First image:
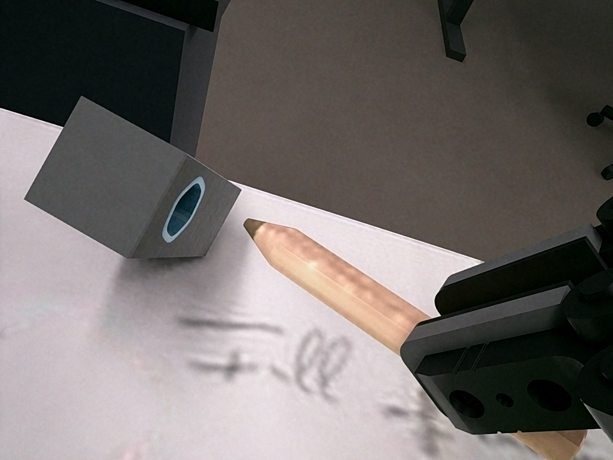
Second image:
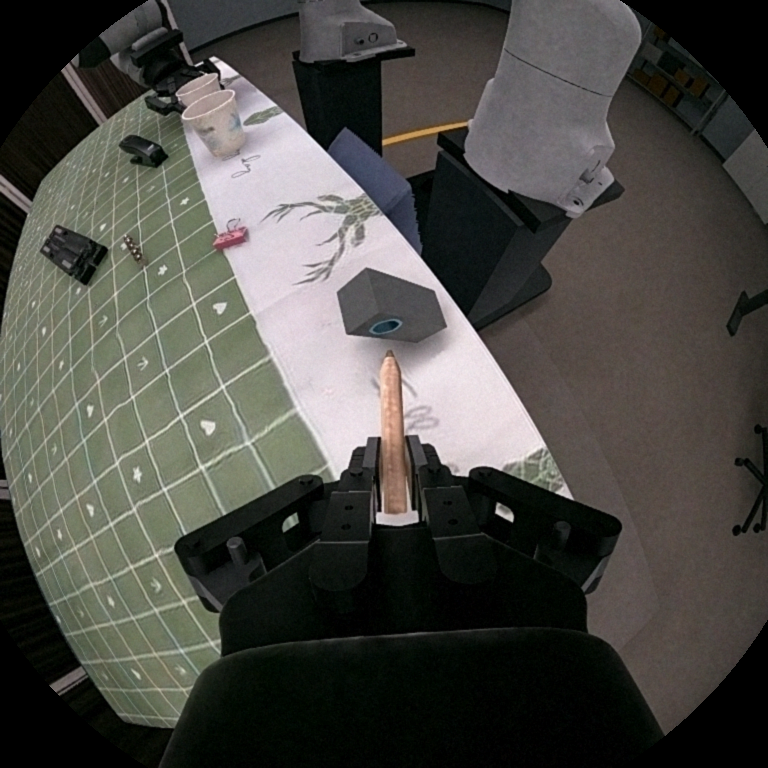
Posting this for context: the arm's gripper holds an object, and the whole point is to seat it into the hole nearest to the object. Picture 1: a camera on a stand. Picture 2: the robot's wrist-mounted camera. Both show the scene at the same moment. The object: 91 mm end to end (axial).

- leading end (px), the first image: [246, 222]
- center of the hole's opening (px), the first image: [184, 210]
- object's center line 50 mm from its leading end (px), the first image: [408, 332]
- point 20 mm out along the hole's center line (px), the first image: [244, 243]
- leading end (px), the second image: [389, 350]
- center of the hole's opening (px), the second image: [385, 327]
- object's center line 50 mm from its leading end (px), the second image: [393, 437]
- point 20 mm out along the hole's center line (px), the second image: [394, 356]
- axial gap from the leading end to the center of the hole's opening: 19.4 mm
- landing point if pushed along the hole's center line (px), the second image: [381, 320]
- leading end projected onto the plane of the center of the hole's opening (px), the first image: [184, 187]

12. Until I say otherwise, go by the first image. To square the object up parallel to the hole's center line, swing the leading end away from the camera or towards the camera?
towards

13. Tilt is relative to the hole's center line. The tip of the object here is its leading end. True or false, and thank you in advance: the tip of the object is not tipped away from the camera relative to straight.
False

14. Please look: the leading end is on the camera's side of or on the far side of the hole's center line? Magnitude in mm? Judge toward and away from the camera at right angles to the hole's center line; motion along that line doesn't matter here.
camera's side, 10.2 mm

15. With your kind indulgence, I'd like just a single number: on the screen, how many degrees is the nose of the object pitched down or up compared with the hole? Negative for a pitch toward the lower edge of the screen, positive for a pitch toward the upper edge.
+5°

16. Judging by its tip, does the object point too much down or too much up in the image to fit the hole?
up
